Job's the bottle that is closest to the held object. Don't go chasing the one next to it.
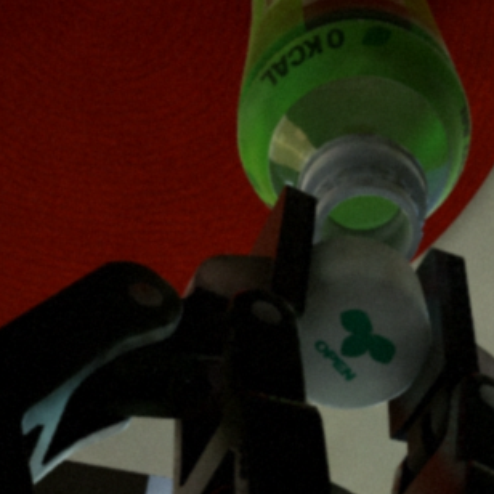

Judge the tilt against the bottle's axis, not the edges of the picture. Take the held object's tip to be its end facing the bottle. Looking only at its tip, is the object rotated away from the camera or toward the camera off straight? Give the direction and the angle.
Away from the camera, 3.0°
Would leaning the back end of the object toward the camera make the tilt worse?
Yes
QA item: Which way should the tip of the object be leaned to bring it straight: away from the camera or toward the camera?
The tip should be leaned 3.0° toward the camera.
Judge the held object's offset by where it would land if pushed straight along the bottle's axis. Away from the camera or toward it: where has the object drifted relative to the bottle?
Toward it
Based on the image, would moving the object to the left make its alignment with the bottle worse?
Yes
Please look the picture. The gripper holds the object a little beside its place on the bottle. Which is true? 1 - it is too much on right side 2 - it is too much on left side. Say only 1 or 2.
2
